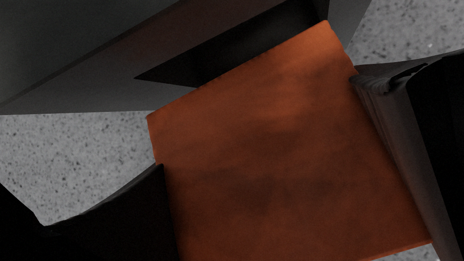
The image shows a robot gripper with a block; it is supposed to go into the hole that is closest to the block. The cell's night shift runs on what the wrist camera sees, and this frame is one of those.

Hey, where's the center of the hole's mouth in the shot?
(246,52)

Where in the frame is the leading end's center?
(257,104)

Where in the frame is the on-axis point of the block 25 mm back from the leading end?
(280,163)

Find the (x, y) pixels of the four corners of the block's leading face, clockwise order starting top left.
(143,115), (326,16), (339,97), (221,150)

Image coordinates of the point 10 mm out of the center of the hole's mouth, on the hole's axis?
(255,76)

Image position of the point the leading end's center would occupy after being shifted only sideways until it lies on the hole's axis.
(265,101)

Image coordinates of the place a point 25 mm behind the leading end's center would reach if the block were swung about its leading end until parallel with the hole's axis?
(280,164)

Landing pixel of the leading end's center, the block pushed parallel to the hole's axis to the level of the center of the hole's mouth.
(238,55)

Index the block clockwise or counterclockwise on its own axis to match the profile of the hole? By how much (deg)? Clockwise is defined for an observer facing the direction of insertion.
1° counterclockwise

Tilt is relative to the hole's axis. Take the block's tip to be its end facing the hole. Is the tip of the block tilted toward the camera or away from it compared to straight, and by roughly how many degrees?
Away from the camera, 21°

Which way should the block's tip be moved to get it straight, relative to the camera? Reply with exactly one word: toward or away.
toward

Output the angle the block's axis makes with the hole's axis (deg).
21
